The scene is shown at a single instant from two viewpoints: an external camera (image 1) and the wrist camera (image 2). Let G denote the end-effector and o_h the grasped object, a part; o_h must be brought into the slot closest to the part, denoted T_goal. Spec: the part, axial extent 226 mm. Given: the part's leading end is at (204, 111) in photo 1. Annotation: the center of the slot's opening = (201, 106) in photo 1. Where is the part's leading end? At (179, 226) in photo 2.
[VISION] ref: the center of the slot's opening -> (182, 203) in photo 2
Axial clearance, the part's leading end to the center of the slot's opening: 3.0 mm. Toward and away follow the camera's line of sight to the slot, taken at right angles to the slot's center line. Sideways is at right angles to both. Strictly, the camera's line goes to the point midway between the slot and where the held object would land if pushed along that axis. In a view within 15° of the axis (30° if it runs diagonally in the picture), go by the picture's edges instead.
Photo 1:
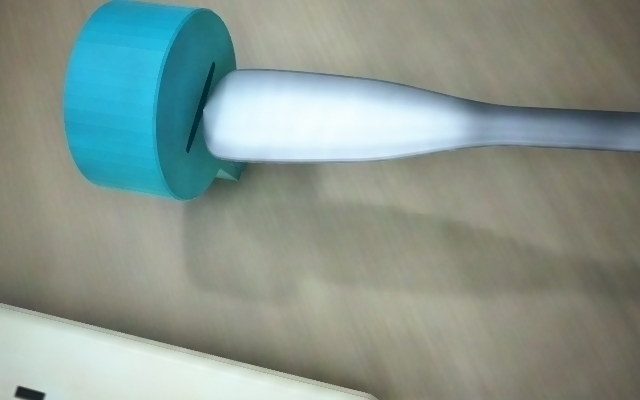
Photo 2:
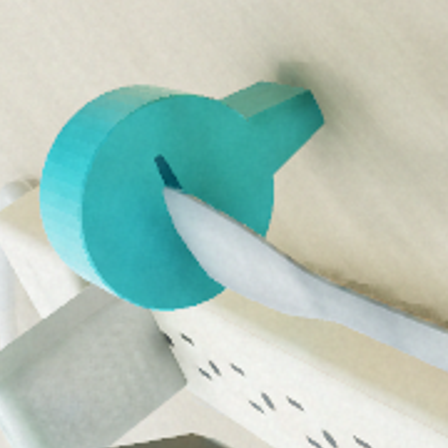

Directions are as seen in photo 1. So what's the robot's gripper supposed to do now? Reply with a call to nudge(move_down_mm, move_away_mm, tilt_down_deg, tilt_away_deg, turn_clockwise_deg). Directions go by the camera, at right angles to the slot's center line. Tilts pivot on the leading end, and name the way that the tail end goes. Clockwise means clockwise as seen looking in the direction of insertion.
nudge(-0.9, 4.5, 3, 1, 0)
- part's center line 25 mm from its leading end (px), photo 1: (310, 119)
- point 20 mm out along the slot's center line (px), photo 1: (282, 118)
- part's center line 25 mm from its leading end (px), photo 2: (233, 249)
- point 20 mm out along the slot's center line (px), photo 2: (229, 220)
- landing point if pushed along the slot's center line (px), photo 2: (172, 224)
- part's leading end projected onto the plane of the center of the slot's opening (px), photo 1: (192, 109)
